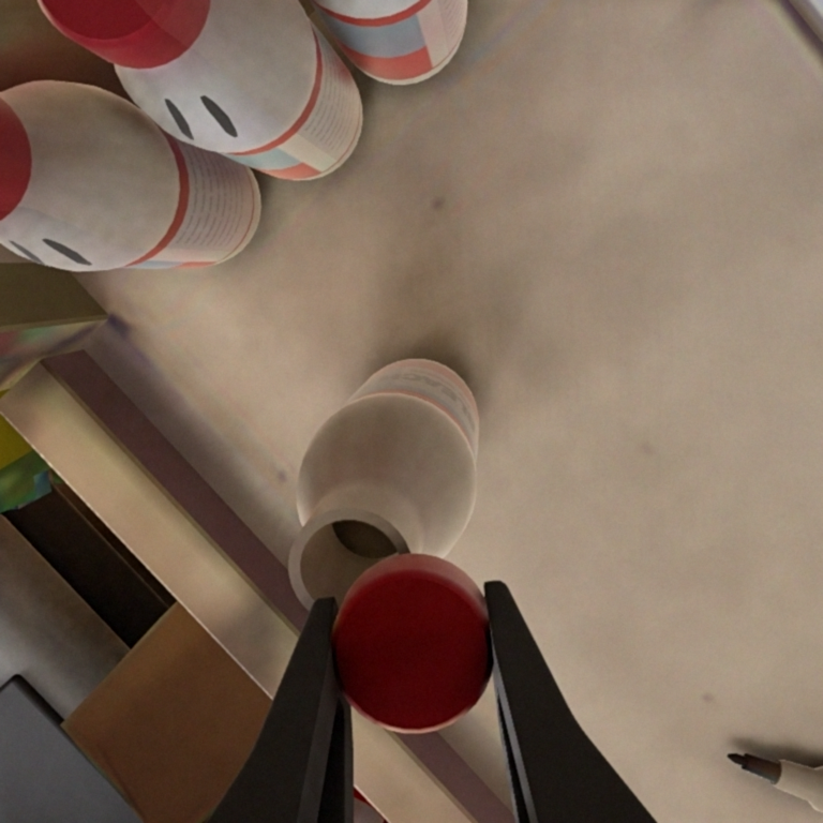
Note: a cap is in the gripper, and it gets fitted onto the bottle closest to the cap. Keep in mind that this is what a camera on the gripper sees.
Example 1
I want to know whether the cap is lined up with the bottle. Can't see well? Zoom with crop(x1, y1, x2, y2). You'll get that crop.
crop(210, 413, 620, 823)
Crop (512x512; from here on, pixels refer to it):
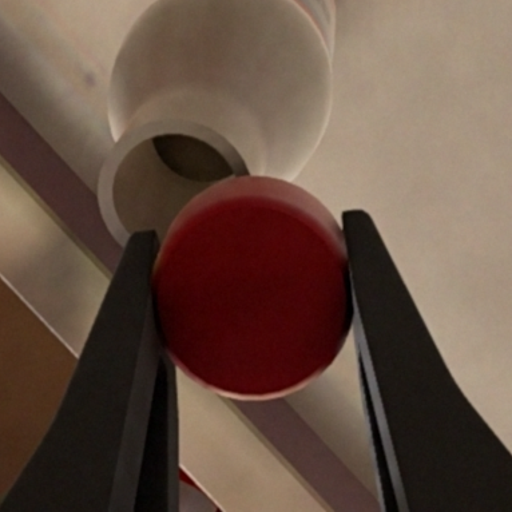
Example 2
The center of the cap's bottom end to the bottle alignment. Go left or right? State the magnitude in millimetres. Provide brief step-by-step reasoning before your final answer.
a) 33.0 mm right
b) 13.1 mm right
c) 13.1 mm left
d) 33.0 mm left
Leading end at (255, 270), bottle at (175, 195)
Gap along the axis ≈ 4.5 mm
Pushed straight on, it lands at (258, 257)
Its miss has a component of 97.3 px right
Scale that way ≈ 7.44 px/mm
Offset = 97.3 / 7.44 = 13.1 mm
So: c
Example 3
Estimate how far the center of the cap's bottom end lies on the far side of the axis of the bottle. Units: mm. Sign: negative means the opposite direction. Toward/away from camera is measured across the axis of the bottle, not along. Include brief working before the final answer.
Leading end at (255, 270), bottle at (175, 195)
Gap along the axis ≈ 4.5 mm
Pushed straight on, it lands at (258, 257)
Its miss has a component of 34.5 px away from the camera
Scale that way ≈ 7.02 px/mm
Offset = 34.5 / 7.02 = 4.9 mm
So: 4.9
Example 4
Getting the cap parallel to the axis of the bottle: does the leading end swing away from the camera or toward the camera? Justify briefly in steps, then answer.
Leading end at (255, 270)
10 mm back along its center line: (252, 291)
If it were straight, that would be at (248, 304)
The difference has a component of 13.6 px toward the camera
At about 7.68 px/mm, that's 13.6 / 7.68 = 1.8 mm
Its back end leans asin(1.8 / 10) = 10° that way, so its leading end points away from the camera
So: toward
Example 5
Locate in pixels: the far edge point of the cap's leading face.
(227, 362)
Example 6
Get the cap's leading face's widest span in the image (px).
194 px
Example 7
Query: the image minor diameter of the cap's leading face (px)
190 px
